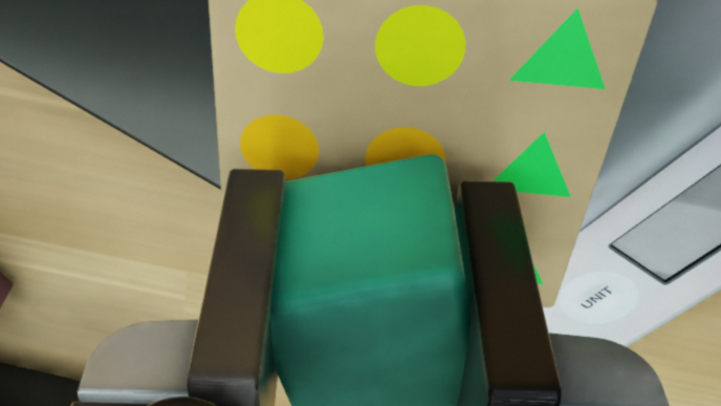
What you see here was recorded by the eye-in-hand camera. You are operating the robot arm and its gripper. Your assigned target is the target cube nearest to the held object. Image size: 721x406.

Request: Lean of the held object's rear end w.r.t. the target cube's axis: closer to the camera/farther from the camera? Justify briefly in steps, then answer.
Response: Leading end at (370, 232)
20 mm back along its center line: (372, 331)
If it were straight, that would be at (358, 335)
The difference has a component of 4.1 px closer to the camera
At about 5.04 px/mm, that's 4.1 / 5.04 = 0.8 mm
Its rear end leans asin(0.8 / 20) = 2° that way, so its leading end points farther from the camera
Answer: Closer

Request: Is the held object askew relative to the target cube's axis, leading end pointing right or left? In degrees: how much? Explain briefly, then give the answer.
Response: Leading end at (370, 232)
20 mm back along its center line: (372, 331)
If it were straight, that would be at (358, 335)
The difference has a component of 13.6 px right
At about 7.71 px/mm, that's 13.6 / 7.71 = 1.8 mm
Its rear end leans asin(1.8 / 20) = 5° that way, so its leading end points left
Answer: Left, 5°

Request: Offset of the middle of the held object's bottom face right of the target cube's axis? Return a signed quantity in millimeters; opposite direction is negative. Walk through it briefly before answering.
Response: Leading end at (370, 232), target cube at (405, 160)
Gap along the axis ≈ 5.3 mm
Pushed straight on, it lands at (372, 209)
Its miss has a component of 28.2 px left
Scale that way ≈ 6.7 px/mm
Offset = 28.2 / 6.7 = 4.2 mm
Answer: -4.2

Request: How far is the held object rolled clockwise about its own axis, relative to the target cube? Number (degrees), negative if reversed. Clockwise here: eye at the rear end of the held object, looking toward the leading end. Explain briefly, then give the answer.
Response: Across its leading end, its midline runs from (287, 246) to (455, 217)
Matched to the target cube, that would run from (284, 228) to (455, 236)
So it's rolled about 17° counterclockwise
Answer: -17

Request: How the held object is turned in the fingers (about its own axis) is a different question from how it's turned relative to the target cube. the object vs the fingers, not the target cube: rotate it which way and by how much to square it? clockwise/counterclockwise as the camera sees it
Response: clockwise, 15°

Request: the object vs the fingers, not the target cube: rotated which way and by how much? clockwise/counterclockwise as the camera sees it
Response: counterclockwise, 15°

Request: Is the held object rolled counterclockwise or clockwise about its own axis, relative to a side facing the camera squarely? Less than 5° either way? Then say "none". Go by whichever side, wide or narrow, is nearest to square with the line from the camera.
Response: Counterclockwise

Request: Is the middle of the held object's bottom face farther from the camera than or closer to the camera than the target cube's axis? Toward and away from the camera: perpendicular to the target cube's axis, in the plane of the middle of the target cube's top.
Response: Farther

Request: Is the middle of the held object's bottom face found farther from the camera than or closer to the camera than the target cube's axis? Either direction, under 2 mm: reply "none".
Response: Farther
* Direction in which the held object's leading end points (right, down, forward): [0.02, -0.64, 0.77]
